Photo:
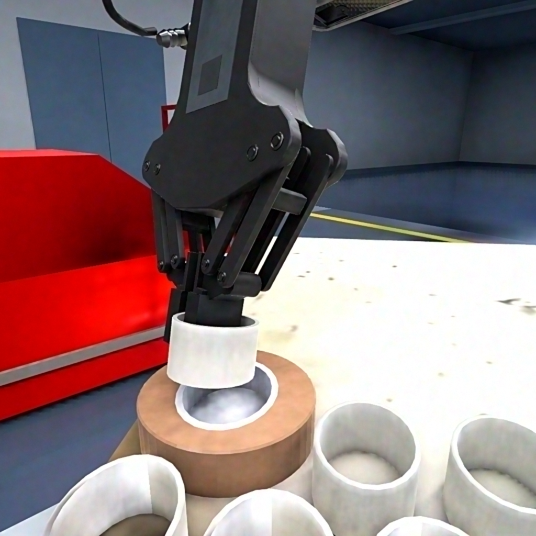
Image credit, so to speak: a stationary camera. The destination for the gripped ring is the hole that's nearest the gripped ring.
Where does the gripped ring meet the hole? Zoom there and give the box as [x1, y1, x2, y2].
[80, 230, 310, 460]
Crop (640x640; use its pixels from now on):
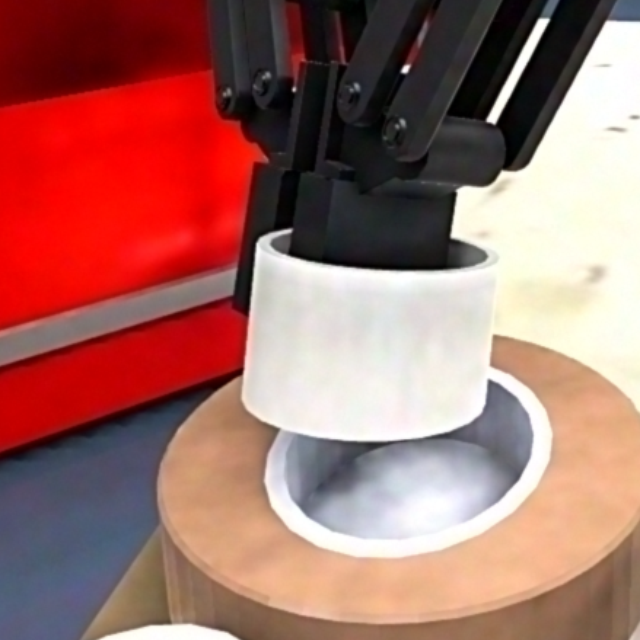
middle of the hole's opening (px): (411, 443)
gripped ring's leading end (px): (366, 397)
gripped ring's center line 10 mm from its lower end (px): (375, 313)
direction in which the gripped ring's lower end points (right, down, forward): [-0.10, 0.99, 0.03]
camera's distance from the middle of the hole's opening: 14.5 cm
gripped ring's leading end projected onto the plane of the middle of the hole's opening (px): (368, 434)
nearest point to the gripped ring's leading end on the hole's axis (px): (410, 405)
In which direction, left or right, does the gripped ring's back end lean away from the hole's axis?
right
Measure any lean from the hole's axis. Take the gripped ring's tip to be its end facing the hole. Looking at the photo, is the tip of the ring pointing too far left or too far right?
It's pointing too far left.
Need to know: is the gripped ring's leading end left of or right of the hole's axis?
left
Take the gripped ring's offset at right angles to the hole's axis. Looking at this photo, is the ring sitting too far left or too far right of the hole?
It's sitting too far left.
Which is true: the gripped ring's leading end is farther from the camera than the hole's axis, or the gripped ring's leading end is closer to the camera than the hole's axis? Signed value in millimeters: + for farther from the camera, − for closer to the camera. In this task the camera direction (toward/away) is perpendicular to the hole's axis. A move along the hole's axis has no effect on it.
+2.5
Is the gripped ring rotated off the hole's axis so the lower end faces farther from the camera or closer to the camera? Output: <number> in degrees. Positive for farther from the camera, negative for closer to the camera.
-15
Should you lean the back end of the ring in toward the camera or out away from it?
toward
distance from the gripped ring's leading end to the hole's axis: 5.7 mm
